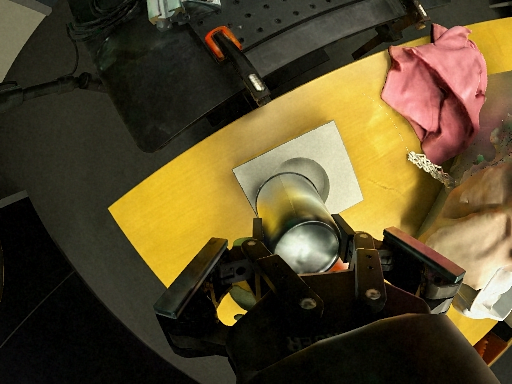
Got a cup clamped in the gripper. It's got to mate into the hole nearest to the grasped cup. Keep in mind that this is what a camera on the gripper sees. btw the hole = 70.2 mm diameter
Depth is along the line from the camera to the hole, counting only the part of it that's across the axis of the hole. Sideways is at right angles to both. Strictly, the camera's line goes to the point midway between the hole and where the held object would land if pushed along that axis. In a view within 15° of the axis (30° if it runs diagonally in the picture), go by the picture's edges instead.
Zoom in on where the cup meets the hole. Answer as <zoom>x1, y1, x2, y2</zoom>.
<zoom>190, 100, 370, 280</zoom>
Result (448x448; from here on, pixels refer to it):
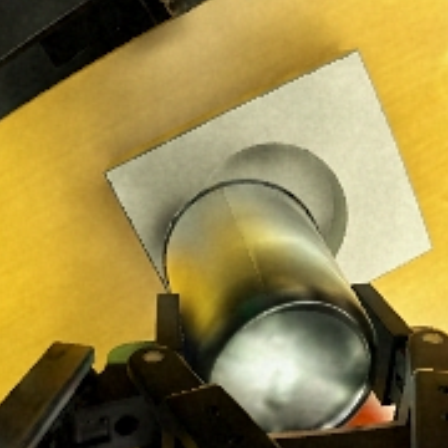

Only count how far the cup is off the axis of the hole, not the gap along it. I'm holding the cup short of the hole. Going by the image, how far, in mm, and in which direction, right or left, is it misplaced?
18.4 mm, left

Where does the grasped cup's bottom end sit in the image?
(243, 257)

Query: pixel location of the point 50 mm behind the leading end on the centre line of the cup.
(264, 310)

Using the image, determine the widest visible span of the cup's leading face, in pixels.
160 px

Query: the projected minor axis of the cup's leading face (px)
148 px

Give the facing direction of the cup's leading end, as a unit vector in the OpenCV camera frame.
[0.00, -0.29, 0.96]

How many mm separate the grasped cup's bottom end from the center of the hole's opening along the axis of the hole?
Unclear from this far: roughly 20 to 46 mm. A closer look would help.

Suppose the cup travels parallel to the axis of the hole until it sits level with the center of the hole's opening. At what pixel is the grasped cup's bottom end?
(235, 240)

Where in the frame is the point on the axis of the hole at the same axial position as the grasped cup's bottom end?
(284, 236)

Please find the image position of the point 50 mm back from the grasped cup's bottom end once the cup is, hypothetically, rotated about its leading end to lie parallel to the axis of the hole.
(265, 306)
